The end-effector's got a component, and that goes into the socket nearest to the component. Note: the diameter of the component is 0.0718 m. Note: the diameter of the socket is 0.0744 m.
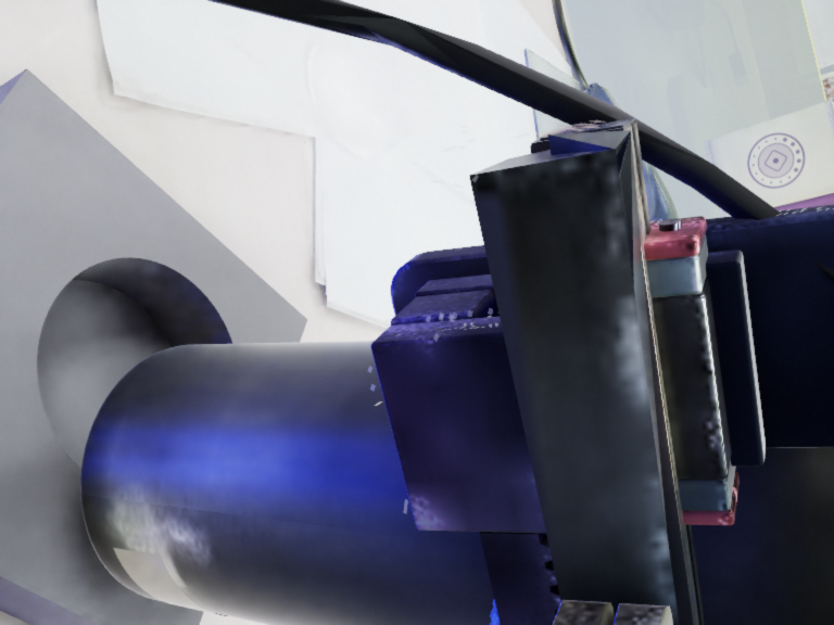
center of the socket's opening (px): (148, 374)
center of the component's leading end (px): (183, 469)
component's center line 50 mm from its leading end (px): (316, 482)
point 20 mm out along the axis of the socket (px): (190, 362)
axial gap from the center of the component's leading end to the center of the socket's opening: 18.8 mm
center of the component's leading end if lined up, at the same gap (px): (188, 363)
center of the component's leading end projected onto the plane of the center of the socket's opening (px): (142, 476)
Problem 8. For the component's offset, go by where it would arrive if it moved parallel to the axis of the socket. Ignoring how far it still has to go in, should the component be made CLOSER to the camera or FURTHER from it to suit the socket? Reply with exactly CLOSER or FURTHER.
FURTHER
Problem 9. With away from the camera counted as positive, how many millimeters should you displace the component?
9.6 mm
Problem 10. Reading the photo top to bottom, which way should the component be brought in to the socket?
Toward the top
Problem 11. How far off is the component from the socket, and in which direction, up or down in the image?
29.9 mm down
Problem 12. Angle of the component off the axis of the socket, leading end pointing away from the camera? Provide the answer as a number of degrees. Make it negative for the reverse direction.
-1
